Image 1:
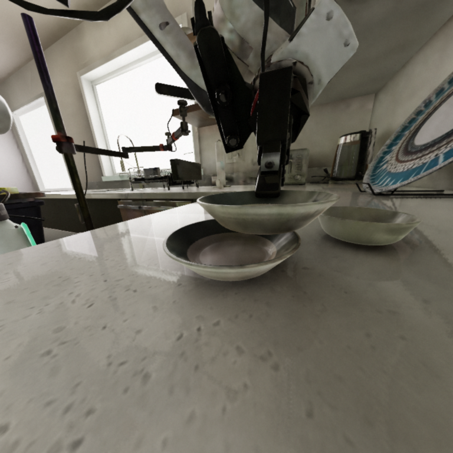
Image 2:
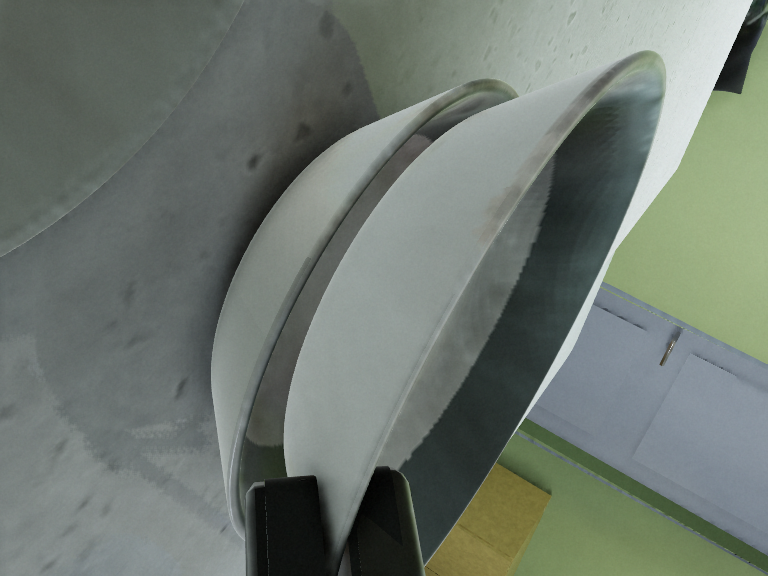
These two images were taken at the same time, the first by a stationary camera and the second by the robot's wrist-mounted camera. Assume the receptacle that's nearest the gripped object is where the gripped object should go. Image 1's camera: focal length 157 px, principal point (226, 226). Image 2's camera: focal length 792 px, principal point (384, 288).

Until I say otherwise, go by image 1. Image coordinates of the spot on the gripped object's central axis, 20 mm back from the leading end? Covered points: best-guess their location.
(261, 195)
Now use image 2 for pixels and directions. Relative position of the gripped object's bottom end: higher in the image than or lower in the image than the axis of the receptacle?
higher
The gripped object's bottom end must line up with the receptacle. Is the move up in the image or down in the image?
down
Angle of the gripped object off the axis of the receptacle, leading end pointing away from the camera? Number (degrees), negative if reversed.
0
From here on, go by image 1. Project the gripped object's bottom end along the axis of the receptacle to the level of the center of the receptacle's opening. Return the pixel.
(261, 229)
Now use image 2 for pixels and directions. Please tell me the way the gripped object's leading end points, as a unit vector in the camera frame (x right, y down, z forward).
[-0.83, -0.45, 0.34]
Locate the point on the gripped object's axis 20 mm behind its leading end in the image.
(514, 359)
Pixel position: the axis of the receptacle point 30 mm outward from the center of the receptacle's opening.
(550, 404)
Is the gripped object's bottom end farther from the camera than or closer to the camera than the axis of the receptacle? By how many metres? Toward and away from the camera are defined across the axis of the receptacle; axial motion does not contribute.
closer, 0.0228 m
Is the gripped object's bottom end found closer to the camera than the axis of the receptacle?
yes
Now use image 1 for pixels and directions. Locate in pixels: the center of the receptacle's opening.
(231, 233)
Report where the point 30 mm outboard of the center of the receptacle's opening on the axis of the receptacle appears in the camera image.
(229, 189)
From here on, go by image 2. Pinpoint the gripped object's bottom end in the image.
(397, 295)
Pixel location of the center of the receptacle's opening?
(400, 321)
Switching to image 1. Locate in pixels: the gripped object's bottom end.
(261, 222)
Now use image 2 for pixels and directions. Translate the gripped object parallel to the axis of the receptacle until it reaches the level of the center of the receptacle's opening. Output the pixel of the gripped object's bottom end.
(370, 281)
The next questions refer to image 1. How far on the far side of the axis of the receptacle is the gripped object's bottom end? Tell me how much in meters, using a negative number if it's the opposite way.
+0.0082
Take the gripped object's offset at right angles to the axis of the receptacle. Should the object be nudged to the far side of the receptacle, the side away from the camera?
No
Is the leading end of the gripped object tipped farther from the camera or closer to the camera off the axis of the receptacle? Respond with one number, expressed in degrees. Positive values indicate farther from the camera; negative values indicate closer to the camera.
0
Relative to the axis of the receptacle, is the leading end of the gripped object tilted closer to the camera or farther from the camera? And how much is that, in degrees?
0 degrees
